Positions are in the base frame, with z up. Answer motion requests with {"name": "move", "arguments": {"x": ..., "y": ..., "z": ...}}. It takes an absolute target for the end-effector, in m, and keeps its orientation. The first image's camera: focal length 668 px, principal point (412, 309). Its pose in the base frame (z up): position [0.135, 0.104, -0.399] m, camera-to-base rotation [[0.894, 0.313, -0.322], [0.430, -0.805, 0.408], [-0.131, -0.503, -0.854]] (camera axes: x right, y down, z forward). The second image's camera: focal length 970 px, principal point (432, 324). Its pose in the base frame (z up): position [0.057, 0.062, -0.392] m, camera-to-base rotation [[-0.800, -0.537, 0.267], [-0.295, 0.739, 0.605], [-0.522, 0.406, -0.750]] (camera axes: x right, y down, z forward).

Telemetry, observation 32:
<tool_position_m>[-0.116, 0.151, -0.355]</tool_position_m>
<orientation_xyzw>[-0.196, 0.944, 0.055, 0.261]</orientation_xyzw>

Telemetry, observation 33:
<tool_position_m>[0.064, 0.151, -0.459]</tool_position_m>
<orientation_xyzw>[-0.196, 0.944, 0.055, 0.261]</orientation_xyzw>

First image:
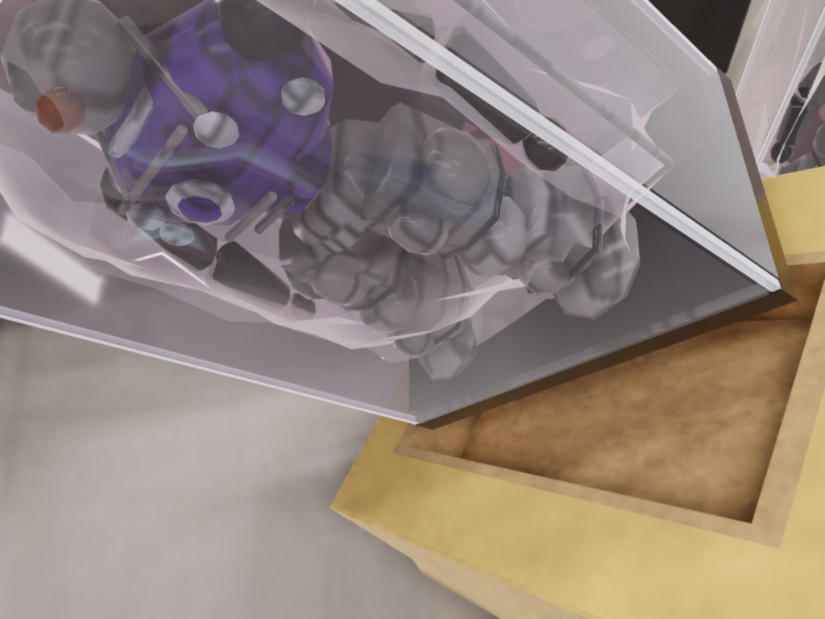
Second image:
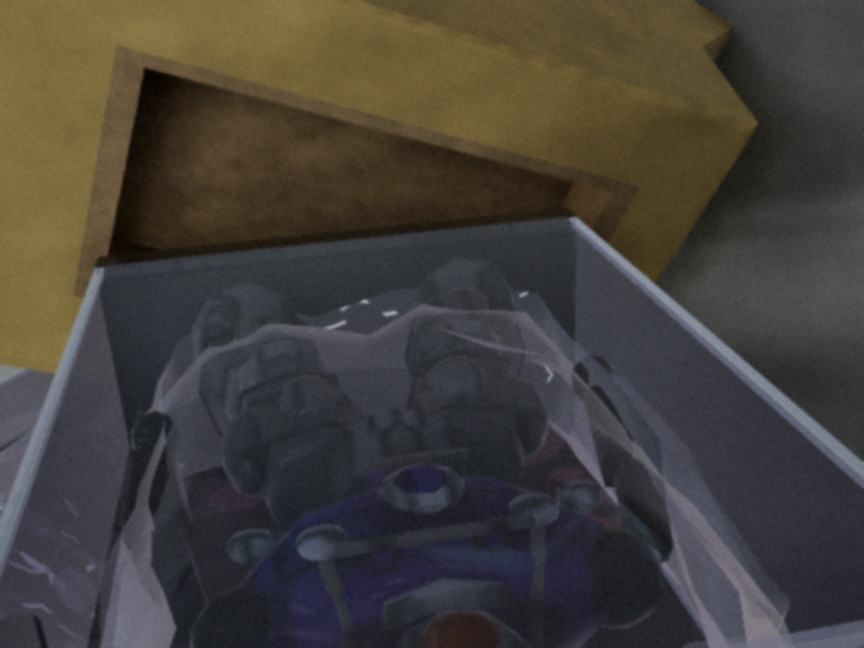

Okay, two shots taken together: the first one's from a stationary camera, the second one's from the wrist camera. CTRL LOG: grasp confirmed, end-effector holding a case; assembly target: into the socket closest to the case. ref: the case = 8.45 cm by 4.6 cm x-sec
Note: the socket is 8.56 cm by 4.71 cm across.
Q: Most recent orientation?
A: [-0.196, 0.944, 0.055, 0.261]
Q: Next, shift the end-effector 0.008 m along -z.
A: {"name": "move", "arguments": {"x": 0.064, "y": 0.151, "z": -0.467}}
